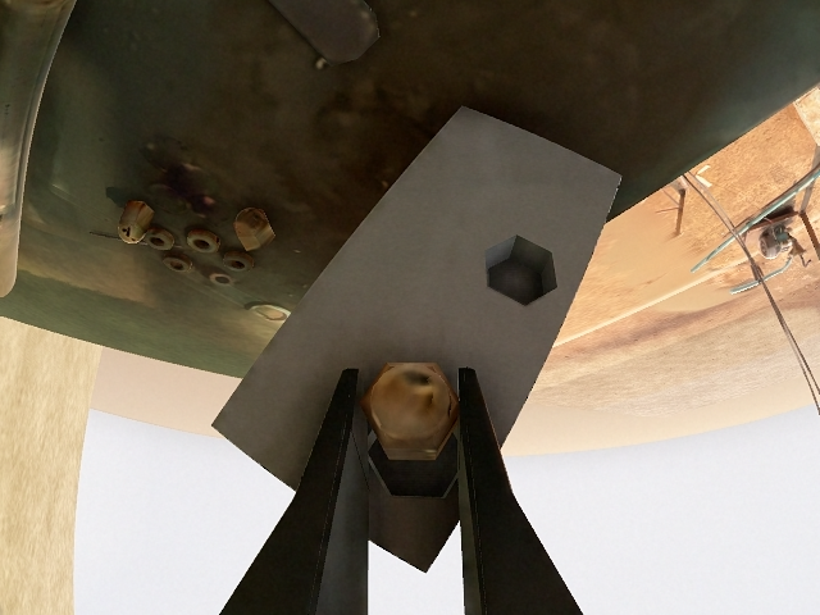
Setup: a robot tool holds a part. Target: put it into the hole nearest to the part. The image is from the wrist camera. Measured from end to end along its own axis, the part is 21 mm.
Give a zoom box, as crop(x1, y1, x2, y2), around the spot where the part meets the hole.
crop(260, 310, 520, 570)
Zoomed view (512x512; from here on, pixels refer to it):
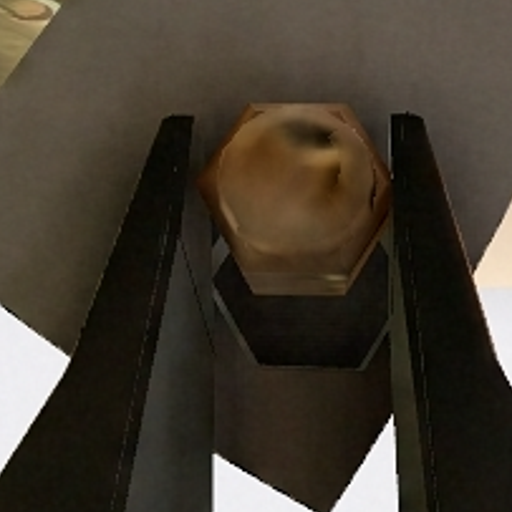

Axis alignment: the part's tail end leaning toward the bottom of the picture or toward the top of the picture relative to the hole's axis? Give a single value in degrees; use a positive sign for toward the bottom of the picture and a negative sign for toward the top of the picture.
-4.2

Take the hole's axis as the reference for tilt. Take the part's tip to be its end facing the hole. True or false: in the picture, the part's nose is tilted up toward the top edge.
False

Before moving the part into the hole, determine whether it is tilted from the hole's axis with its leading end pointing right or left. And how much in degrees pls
1.2° right

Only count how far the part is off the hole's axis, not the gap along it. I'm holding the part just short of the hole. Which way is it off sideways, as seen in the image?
Left.

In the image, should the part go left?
No

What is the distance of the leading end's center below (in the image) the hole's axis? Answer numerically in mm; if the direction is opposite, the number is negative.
-5

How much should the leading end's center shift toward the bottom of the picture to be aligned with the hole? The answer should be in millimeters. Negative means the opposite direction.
5
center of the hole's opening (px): [308, 275]
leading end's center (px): [301, 222]
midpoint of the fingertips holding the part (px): [303, 194]

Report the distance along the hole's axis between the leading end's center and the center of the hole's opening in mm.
Can't tell exactly when looking along the axis: roughly 3 to 14 mm. A side view would help.
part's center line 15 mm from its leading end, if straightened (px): [298, 196]
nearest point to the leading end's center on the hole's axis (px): [308, 269]
